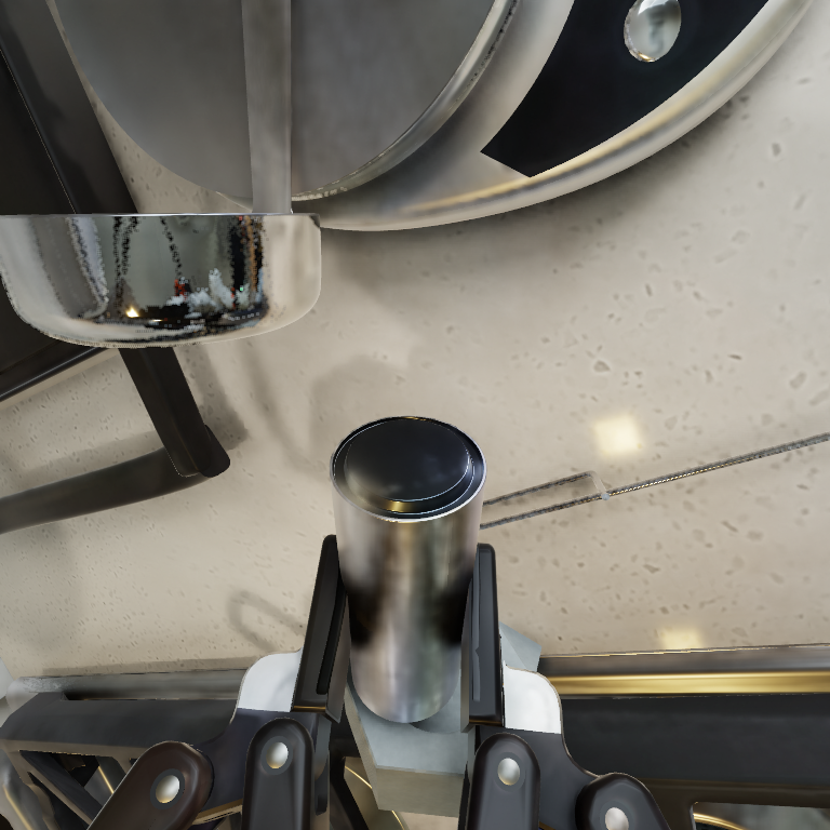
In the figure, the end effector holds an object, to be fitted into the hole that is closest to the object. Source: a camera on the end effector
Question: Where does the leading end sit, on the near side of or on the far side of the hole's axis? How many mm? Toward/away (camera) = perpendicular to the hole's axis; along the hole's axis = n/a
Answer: Near side, 0.7 mm
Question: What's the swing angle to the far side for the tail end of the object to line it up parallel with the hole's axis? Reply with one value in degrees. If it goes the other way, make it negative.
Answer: 0.7
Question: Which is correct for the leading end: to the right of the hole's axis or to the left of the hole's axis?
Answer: Left
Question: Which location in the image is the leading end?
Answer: (405, 665)
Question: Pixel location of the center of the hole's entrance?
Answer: (437, 674)
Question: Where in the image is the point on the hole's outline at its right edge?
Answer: (491, 677)
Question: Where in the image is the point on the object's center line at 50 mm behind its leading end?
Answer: (407, 554)
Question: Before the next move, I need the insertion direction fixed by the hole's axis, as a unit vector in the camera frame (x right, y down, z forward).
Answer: [-0.02, 0.81, 0.59]
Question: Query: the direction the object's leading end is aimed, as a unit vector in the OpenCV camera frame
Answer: [-0.02, 0.80, 0.60]
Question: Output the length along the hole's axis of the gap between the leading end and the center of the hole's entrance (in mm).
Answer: 5.4 mm
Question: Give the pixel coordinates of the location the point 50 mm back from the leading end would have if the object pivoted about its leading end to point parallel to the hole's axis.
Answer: (406, 552)
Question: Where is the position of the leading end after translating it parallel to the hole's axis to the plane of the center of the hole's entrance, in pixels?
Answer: (405, 674)
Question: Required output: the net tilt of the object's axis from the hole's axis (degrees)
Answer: 0.7°
